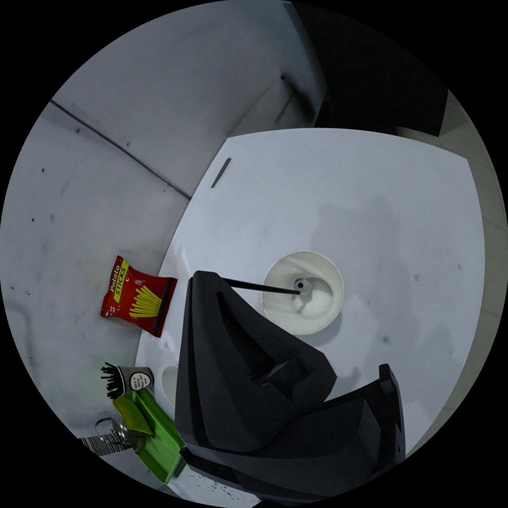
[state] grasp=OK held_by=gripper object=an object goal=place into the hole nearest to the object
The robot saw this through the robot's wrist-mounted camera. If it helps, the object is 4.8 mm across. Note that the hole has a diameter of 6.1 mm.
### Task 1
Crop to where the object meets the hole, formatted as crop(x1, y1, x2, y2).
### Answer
crop(250, 260, 350, 360)
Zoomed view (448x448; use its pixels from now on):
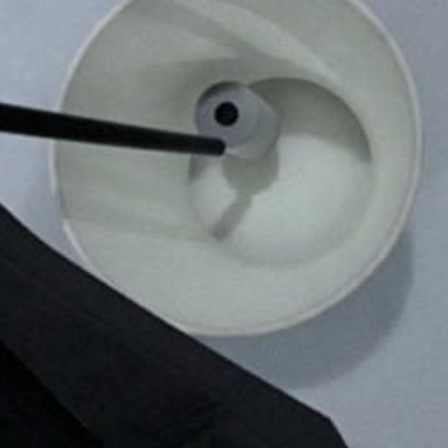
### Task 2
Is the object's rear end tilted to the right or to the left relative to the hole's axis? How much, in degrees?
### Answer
12.2° left
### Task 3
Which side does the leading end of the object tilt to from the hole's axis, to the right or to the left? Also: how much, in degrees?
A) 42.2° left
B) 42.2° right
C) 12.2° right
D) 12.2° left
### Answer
C
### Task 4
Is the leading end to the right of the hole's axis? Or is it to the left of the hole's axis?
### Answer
Left
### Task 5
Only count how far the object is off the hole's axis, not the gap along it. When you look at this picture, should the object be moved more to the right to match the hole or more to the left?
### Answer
right
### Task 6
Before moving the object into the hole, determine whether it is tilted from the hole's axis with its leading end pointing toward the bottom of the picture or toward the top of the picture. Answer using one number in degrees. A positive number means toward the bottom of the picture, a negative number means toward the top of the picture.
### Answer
-0.9
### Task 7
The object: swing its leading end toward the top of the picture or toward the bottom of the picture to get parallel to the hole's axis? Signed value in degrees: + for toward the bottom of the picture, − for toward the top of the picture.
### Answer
0.9
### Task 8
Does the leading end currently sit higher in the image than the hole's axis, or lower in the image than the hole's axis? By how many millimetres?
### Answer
8.3 mm lower
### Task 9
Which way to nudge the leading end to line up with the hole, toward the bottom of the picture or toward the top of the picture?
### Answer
Up
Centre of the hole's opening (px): (226,114)
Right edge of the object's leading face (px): (226,146)
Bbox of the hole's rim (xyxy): [214, 101, 238, 126]
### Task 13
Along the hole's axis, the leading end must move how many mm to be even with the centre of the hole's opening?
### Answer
Hard to tell when looking along the axis: roughly 0 to 9 mm. A side view would help.
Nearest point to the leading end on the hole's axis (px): (223,112)
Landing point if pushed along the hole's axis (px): (220,149)
